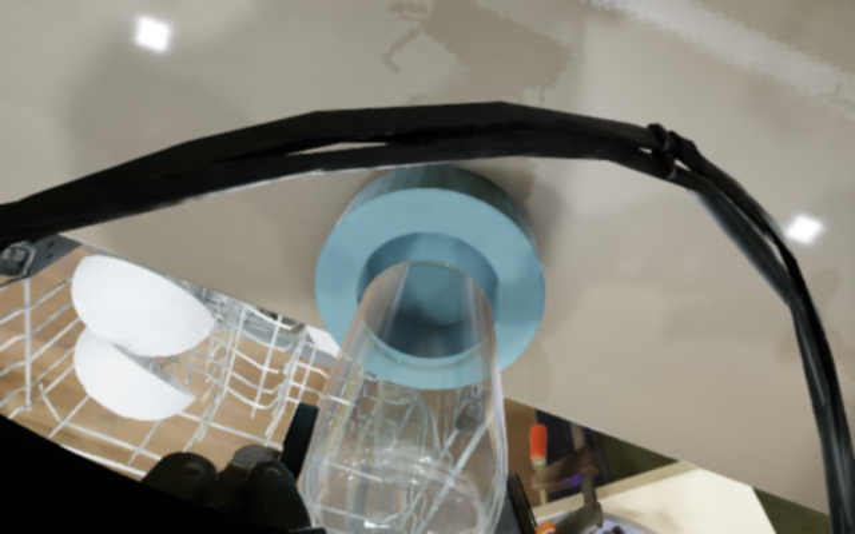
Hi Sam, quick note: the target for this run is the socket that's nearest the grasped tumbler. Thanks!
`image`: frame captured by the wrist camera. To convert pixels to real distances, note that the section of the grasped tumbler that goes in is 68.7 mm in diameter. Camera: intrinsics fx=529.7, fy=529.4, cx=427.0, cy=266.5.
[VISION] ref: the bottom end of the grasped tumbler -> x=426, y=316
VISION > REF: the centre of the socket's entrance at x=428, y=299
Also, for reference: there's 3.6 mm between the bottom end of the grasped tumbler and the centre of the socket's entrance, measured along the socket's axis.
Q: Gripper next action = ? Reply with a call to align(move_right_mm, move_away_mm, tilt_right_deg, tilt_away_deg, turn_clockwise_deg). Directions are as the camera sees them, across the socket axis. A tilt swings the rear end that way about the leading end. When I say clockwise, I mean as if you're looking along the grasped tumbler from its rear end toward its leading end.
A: align(-0.4, -8.2, -1, -3, 0)
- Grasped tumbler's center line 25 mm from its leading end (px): x=421, y=348
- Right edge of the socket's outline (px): x=500, y=310
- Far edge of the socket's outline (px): x=418, y=357
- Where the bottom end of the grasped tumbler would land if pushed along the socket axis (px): x=426, y=313
